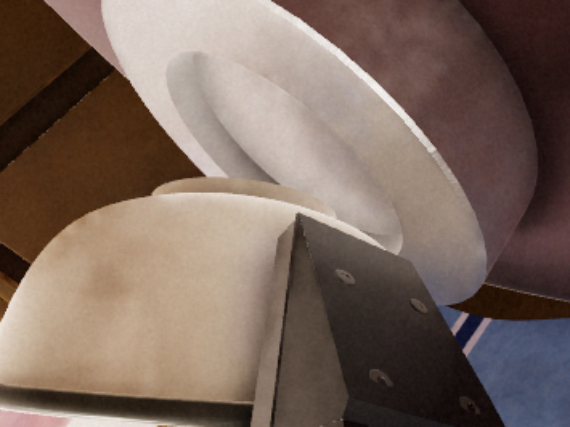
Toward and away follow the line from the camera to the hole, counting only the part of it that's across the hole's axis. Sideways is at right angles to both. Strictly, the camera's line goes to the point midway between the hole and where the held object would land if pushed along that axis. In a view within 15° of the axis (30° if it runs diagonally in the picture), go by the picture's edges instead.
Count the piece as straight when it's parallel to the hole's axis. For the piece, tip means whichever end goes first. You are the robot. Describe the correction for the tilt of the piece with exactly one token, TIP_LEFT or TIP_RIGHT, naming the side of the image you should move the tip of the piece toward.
TIP_RIGHT
